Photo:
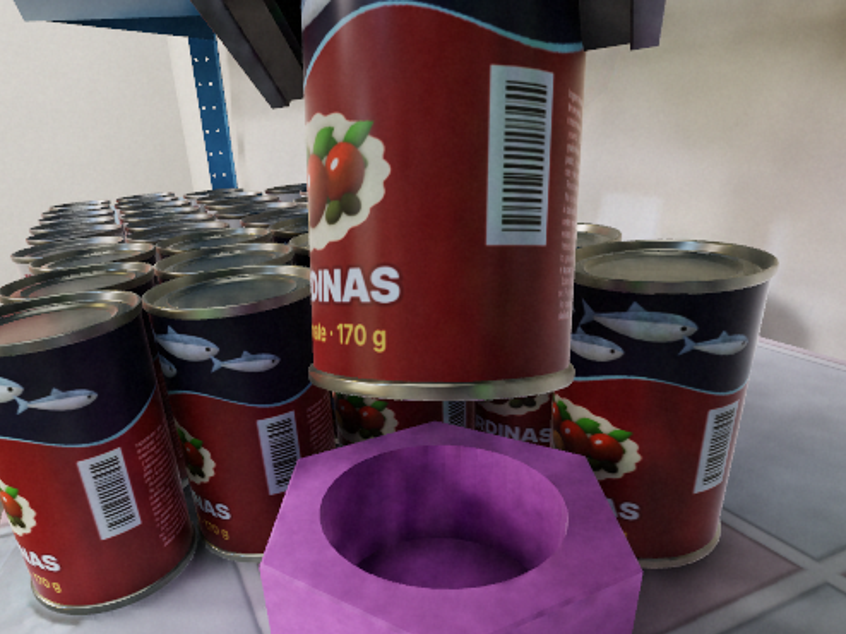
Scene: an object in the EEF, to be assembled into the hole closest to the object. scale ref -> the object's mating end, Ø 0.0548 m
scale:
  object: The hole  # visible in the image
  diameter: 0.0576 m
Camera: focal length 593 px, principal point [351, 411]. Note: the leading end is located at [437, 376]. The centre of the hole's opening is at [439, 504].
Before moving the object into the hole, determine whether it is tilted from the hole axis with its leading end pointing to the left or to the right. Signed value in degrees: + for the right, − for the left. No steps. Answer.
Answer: -1
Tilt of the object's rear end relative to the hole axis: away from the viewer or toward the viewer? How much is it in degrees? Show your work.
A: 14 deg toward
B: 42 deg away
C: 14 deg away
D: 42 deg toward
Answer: If it were straight, the object would be seen about 67° from end-on
It's seen about 81° from end-on
Its rear end leans 81 - 67 = 14° away from the viewer, so its leading end points toward the viewer
Answer: C
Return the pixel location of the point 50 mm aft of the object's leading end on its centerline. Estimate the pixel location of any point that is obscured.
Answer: [439, 124]
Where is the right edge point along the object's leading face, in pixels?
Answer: [571, 377]
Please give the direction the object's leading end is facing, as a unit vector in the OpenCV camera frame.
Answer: [0.02, 0.98, 0.21]
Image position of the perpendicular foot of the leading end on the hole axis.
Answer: [438, 376]
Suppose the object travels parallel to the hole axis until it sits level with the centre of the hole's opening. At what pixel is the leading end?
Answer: [438, 504]
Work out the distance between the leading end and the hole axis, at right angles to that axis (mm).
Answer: 0.5 mm
